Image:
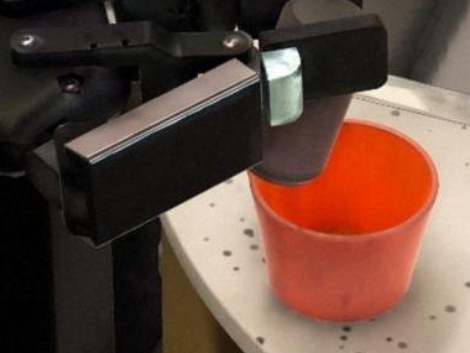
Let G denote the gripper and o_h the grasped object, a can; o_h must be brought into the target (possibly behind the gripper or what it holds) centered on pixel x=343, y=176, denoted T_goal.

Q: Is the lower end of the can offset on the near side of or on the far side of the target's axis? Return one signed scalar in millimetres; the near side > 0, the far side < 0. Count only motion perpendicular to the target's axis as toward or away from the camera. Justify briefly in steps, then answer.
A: Bottom at (277, 161), target at (343, 176)
Gap along the axis ≈ 22.8 mm
Pushed straight in, it lands at (275, 219)
Its miss has a component of 45.5 px to the near side
Scale that way ≈ 2.13 px/mm
Offset = 45.5 / 2.13 = 21.4 mm
=> 21.4
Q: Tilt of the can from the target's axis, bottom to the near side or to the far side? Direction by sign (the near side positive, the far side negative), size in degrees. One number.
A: 4
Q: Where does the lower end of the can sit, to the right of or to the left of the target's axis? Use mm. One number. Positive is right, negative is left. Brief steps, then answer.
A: Bottom at (277, 161), target at (343, 176)
Gap along the axis ≈ 22.8 mm
Pushed straight in, it lands at (275, 219)
Its miss has a component of 66.6 px left
Scale that way ≈ 3.29 px/mm
Offset = 66.6 / 3.29 = 20.2 mm
=> -20.2
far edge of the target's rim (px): (345, 121)
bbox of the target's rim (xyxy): [256, 121, 430, 234]
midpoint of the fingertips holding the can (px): (373, 13)
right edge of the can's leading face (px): (317, 171)
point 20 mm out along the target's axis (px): (346, 126)
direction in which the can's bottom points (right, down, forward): [-0.27, 0.75, 0.60]
